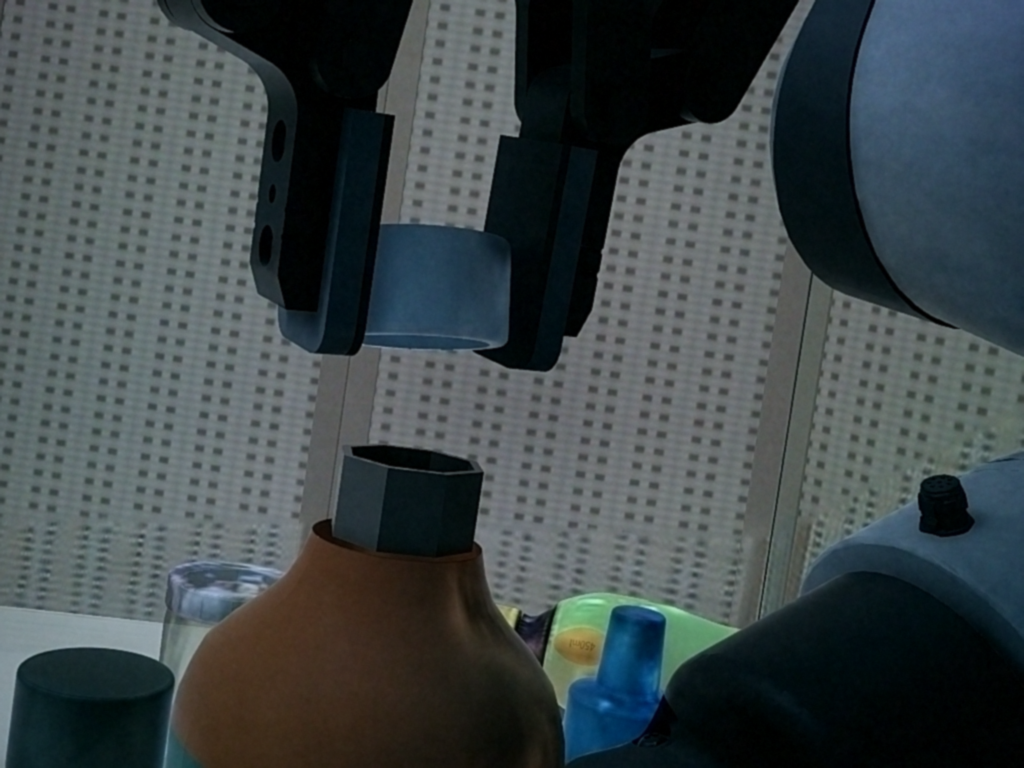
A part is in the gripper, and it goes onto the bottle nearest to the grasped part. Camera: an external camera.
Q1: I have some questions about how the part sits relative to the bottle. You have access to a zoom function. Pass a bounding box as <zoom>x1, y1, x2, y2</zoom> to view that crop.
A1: <zoom>190, 160, 520, 490</zoom>
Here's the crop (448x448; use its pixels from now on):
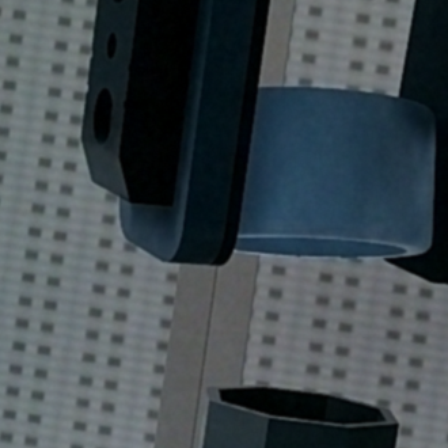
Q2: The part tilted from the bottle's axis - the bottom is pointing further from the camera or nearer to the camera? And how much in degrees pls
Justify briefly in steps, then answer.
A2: If it were straight, the part would be seen about 85° from end-on
It's seen about 95° from end-on
Its top leans 95 - 85 = 10° further from the camera, so its bottom points nearer to the camera
=> Nearer, 10°
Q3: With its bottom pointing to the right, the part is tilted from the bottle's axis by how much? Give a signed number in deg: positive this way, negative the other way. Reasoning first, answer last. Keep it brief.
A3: Bottom at (309, 247)
10 mm back along its center line: (312, 165)
If it were straight, that would be at (320, 165)
The difference has a component of 8.6 px to the left
At about 8.33 px/mm, that's 8.6 / 8.33 = 1.0 mm
Its top leans asin(1.0 / 10) = 6° that way, so its bottom points to the right
=> 6
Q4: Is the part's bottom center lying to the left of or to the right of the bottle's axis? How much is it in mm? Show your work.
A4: Bottom at (309, 247), bottle at (301, 404)
Gap along the axis ≈ 18.6 mm
Pushed straight on, it lands at (287, 398)
Its miss has a component of 15.2 px to the left
Scale that way ≈ 8.3 px/mm
Offset = 15.2 / 8.3 = 1.8 mm
=> Left, 1.8 mm
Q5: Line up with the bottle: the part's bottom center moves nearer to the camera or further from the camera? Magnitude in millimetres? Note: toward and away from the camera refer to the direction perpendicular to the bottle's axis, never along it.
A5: Nearer, 3.0 mm
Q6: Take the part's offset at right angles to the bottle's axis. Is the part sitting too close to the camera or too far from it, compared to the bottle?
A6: Too far
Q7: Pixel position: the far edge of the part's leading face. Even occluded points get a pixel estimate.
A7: (310, 258)
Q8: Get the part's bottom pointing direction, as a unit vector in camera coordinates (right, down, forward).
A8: [-0.03, 1.00, -0.07]
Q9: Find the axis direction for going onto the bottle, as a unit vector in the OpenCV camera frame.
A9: [-0.15, 0.98, 0.11]
